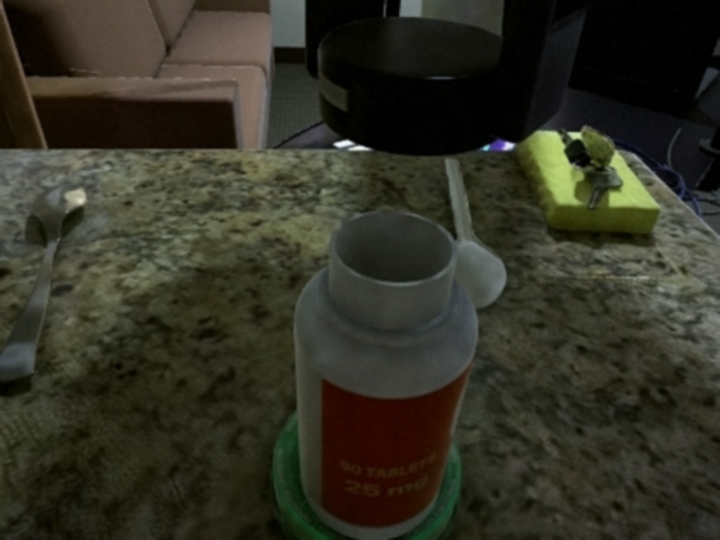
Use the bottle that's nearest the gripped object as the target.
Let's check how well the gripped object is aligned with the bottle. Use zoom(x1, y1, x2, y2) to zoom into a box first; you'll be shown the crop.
zoom(220, 0, 620, 400)
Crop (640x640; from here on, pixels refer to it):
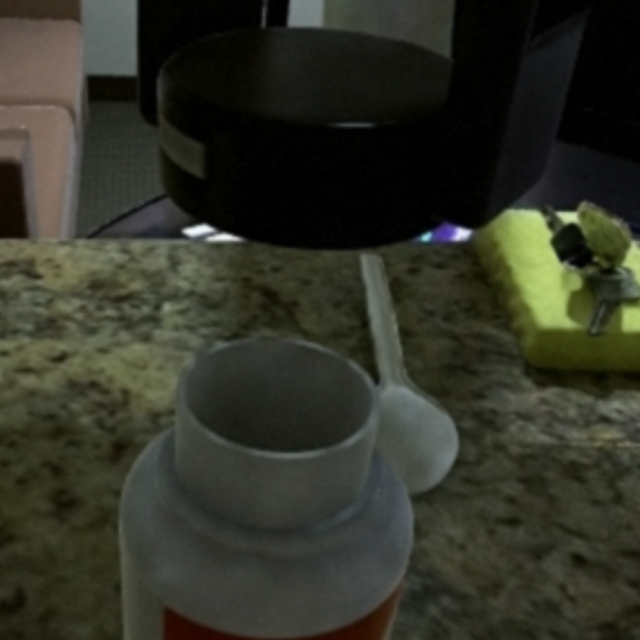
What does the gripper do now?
Move the gripped object 2.9 mm towards the camera. Then guide it straight on.
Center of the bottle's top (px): [278, 391]
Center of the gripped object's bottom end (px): [309, 180]
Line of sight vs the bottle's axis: 54°
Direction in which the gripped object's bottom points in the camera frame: [-0.03, 0.77, 0.64]
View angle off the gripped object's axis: 67°
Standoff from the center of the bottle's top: 32.9 mm
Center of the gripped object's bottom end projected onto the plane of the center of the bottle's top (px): [286, 382]
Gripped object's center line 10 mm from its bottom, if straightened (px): [318, 104]
